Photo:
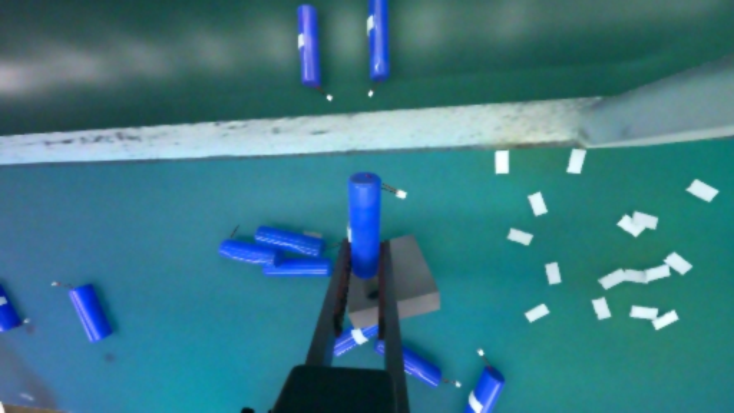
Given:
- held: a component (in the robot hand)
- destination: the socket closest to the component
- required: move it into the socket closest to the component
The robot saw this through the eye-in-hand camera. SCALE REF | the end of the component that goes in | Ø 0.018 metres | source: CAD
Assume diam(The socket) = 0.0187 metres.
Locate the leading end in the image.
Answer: (365, 269)
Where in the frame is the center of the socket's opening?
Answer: (373, 287)
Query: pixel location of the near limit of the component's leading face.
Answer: (368, 280)
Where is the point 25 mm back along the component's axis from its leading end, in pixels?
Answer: (365, 240)
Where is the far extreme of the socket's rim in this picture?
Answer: (370, 276)
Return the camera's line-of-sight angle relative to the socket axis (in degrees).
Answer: 36
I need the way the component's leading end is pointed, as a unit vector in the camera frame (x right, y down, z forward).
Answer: [0.01, 0.87, 0.50]
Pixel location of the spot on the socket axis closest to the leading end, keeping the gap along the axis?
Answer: (368, 271)
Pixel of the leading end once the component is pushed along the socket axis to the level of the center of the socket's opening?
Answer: (370, 285)
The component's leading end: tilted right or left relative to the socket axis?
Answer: left
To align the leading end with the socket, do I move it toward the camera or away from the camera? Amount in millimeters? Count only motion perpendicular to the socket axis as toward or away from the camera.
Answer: 2.2 mm toward
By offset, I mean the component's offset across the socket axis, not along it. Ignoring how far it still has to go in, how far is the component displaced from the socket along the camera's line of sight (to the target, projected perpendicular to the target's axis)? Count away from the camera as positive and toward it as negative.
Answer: +2.2 mm
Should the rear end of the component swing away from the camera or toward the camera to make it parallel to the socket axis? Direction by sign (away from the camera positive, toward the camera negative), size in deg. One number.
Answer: -3
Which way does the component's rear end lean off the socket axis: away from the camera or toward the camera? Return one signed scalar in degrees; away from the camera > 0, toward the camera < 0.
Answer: 3
